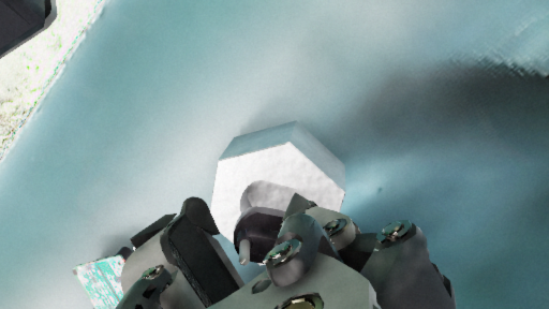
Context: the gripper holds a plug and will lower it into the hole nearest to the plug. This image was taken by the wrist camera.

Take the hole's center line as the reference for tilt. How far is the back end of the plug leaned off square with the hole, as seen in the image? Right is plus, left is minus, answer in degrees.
9°

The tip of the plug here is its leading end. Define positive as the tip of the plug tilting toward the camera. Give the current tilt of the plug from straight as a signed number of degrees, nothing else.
-10

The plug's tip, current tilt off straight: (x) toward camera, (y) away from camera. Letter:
y

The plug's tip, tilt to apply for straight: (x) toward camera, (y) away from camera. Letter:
x
